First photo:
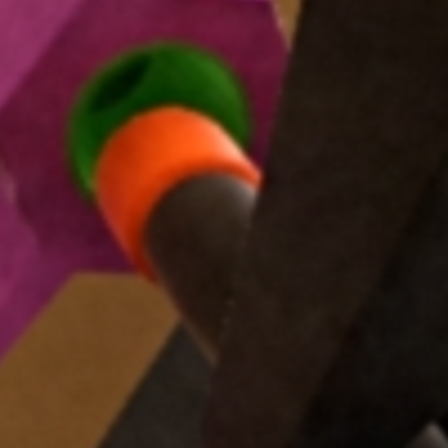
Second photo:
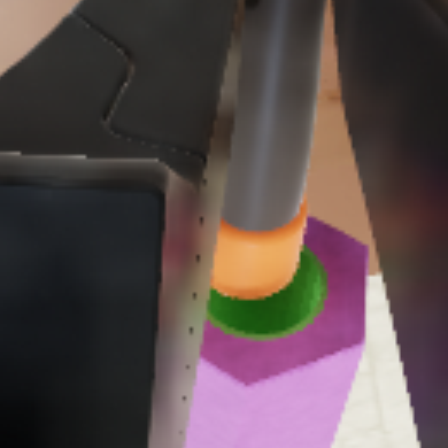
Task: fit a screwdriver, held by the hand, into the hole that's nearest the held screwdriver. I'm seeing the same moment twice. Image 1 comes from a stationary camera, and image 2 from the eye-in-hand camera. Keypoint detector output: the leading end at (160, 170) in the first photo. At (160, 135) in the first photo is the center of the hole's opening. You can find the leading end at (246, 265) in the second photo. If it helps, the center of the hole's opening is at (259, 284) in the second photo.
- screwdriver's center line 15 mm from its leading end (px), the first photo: (215, 246)
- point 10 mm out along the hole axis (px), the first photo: (198, 179)
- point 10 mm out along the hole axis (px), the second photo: (267, 233)
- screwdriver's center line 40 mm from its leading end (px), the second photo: (281, 11)
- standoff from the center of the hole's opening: 0.0 cm
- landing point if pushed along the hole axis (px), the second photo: (245, 267)
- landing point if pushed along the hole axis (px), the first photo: (159, 169)
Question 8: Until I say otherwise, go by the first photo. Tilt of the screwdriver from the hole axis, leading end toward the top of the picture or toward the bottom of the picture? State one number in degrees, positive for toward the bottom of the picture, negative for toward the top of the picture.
-1
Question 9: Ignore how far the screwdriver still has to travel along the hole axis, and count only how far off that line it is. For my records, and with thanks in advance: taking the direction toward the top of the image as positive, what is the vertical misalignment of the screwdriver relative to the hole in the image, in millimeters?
-3 mm
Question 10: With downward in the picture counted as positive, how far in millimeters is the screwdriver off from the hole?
+3 mm
